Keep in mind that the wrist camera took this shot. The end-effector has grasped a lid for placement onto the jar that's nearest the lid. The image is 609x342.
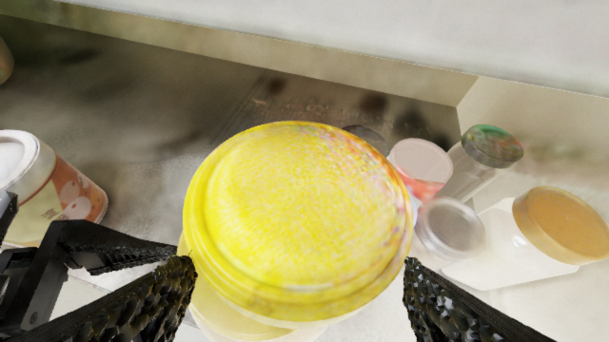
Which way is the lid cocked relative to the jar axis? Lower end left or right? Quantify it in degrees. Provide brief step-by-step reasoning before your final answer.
Lower end at (299, 206)
20 mm back along its center line: (301, 186)
If it were straight, that would be at (300, 189)
The difference has a component of 1.8 px right
At about 1.91 px/mm, that's 1.8 / 1.91 = 0.9 mm
Its top leans asin(0.9 / 20) = 3° that way, so its lower end points left
Answer: 3 degrees left
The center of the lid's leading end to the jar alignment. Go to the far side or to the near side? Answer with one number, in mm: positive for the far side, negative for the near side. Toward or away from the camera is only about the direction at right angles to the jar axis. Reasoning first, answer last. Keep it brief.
Lower end at (299, 206), jar at (261, 234)
Gap along the axis ≈ 22.5 mm
Pushed straight on, it lands at (299, 221)
Its miss has a component of 6.9 px to the far side
Scale that way ≈ 1.45 px/mm
Offset = 6.9 / 1.45 = 4.8 mm
Answer: -4.8
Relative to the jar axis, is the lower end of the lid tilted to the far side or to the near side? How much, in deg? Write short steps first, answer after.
Lower end at (299, 206)
20 mm back along its center line: (301, 186)
If it were straight, that would be at (300, 189)
The difference has a component of 2.3 px to the far side
At about 1.67 px/mm, that's 2.3 / 1.67 = 1.4 mm
Its top leans asin(1.4 / 20) = 4° that way, so its lower end points to the near side
Answer: 4 degrees to the near side
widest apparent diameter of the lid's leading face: 209 px
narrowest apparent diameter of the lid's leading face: 188 px
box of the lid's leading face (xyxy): [192, 139, 400, 328]
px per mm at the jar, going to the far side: 1.5
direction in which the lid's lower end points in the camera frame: [-0.07, 0.64, 0.77]
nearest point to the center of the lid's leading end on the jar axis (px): (256, 221)
